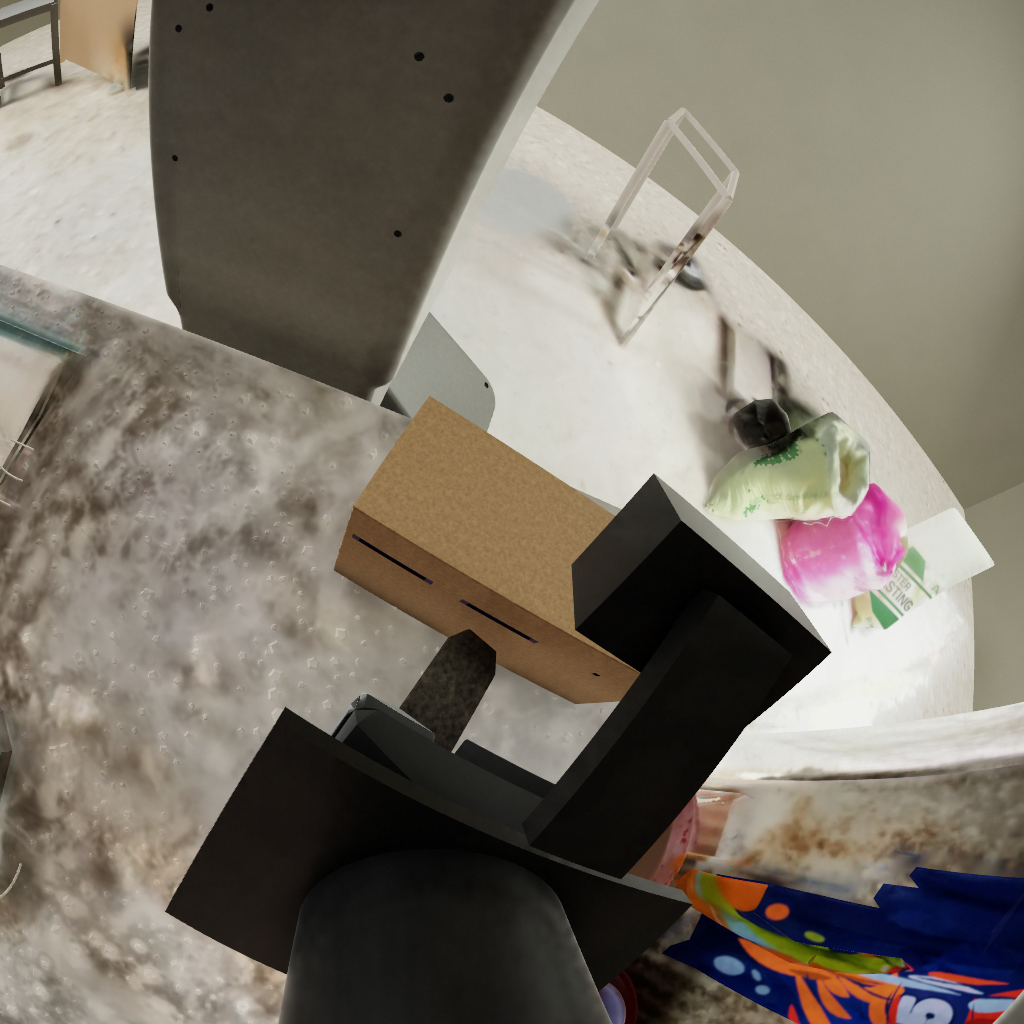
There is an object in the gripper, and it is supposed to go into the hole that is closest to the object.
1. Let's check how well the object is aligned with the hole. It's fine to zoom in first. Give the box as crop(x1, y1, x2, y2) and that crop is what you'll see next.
crop(370, 560, 620, 810)
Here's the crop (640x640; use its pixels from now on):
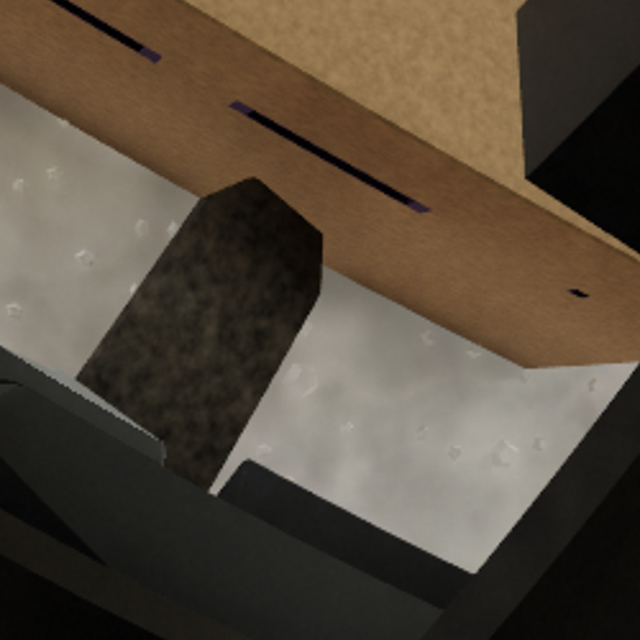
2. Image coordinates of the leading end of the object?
[287, 206]
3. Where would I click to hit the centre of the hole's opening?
[331, 159]
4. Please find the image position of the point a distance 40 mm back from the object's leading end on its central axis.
[154, 419]
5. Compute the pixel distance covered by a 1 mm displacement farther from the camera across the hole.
1.9
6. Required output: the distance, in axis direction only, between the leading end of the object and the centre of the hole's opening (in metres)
0.0104 m
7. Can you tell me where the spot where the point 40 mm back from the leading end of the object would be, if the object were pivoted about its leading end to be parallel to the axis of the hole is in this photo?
[180, 433]
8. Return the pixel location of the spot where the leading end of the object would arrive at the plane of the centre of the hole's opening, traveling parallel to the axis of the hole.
[313, 150]
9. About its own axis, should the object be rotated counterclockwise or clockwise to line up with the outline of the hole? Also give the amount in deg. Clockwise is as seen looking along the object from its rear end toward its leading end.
counterclockwise, 19°
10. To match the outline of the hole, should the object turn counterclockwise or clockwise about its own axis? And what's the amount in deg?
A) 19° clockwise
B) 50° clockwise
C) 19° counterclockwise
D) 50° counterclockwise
C
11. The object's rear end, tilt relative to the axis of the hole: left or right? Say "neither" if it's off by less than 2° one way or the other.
left
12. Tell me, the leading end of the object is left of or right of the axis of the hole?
left
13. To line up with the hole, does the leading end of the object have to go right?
yes
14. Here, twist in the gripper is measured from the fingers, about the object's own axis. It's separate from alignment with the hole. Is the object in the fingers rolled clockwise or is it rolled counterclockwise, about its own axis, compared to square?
clockwise
